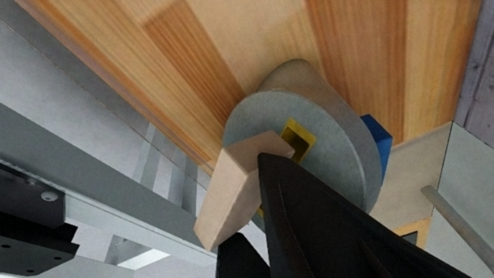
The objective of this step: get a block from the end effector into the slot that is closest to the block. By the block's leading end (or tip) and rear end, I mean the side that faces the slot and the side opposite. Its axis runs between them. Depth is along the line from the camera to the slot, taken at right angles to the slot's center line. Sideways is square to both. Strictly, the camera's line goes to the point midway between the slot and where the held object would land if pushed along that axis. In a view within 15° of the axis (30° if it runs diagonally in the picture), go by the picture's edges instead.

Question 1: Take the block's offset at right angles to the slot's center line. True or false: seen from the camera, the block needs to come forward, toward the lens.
False
